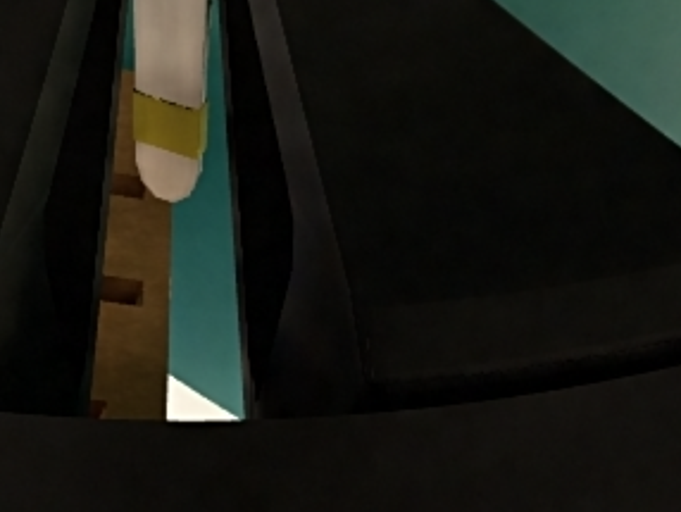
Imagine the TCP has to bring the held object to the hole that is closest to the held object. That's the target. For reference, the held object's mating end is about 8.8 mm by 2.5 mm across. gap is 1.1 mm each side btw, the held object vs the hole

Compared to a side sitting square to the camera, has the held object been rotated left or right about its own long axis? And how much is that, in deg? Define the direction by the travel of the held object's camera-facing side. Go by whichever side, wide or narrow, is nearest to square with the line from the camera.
left, 24 degrees
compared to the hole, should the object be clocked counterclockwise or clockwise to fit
counterclockwise
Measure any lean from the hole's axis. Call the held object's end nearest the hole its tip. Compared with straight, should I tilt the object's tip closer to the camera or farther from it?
Closer to the camera.
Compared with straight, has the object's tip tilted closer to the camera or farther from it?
Farther from the camera.
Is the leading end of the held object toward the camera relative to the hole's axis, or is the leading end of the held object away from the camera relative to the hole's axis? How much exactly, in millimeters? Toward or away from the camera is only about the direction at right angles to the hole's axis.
away, 5.5 mm
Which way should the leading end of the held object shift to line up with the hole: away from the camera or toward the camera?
toward
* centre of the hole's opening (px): (102, 287)
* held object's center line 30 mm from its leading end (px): (169, 28)
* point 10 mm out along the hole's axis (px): (116, 245)
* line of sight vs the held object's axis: 41 degrees
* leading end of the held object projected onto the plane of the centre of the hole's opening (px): (141, 268)
